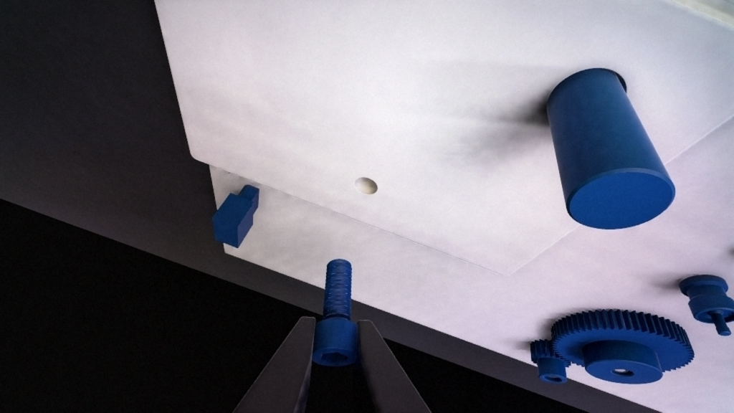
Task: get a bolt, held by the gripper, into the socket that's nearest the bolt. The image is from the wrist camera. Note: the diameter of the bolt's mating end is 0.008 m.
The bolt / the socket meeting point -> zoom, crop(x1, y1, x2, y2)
crop(130, 130, 380, 380)
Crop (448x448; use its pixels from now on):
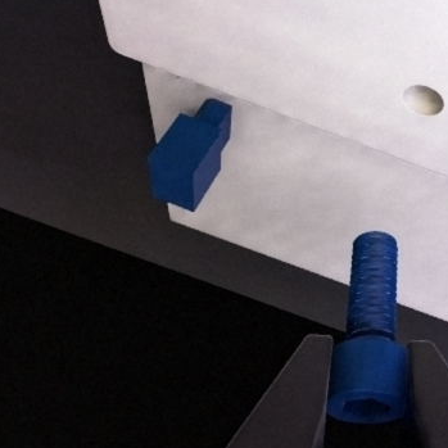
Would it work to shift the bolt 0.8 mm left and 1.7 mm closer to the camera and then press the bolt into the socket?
Not yet. Tilt the bolt's tail end 14° left and 7° farther from the camera, pivoting on its leading end. Then make that move, and slide it straight in.
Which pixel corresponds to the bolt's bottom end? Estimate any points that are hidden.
(375, 244)
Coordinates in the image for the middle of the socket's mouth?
(422, 101)
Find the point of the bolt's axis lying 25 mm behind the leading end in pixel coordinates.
(368, 384)
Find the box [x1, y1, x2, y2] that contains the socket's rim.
[403, 85, 443, 116]
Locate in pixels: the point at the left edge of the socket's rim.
(403, 94)
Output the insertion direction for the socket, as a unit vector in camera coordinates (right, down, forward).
[0.25, -0.73, 0.64]
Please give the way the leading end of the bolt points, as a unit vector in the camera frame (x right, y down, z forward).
[-0.02, -0.71, 0.70]
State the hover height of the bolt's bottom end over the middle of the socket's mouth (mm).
35.4 mm
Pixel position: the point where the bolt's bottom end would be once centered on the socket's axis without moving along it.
(372, 238)
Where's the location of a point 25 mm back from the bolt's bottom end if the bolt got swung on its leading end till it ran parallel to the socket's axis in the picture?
(325, 383)
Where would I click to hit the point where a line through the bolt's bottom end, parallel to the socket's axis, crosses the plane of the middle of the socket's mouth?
(424, 107)
